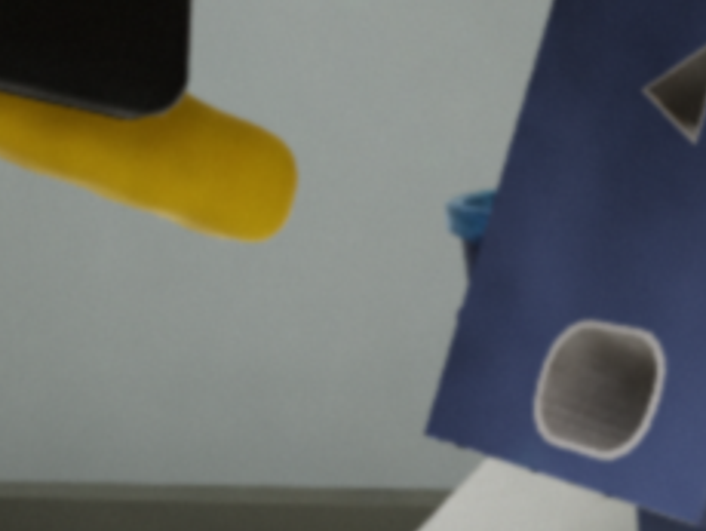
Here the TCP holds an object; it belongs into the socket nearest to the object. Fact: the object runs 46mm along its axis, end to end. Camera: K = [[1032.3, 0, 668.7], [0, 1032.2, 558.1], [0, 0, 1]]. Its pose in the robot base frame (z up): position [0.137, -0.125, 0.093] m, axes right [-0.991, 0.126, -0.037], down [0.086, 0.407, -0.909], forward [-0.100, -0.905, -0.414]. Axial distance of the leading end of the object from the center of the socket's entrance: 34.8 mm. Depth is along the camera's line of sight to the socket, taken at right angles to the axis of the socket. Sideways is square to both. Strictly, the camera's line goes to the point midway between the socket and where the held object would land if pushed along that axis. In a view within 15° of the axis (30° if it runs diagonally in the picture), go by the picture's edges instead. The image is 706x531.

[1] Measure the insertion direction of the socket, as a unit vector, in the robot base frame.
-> [-0.69, -0.54, -0.48]
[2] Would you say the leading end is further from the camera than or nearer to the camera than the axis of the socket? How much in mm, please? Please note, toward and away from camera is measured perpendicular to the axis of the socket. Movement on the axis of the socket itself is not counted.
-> further, 10.3 mm
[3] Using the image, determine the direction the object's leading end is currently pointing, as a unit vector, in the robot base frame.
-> [-0.70, -0.55, -0.45]
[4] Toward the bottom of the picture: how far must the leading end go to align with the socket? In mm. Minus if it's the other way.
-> 4.6
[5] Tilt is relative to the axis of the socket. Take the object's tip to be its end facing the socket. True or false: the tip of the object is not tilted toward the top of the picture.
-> False
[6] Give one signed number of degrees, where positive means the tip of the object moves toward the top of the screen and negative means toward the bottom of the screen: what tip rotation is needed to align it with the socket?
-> -1.9
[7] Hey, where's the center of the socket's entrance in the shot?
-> (595, 388)
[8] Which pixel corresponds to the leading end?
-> (275, 200)
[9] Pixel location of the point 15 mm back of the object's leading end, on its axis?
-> (97, 127)
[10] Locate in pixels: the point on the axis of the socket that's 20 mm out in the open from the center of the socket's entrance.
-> (450, 329)
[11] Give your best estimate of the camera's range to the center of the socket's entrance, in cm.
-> 11.5 cm
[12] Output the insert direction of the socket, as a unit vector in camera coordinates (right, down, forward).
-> [0.63, 0.15, 0.76]
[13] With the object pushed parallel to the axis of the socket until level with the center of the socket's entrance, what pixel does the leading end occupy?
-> (555, 326)
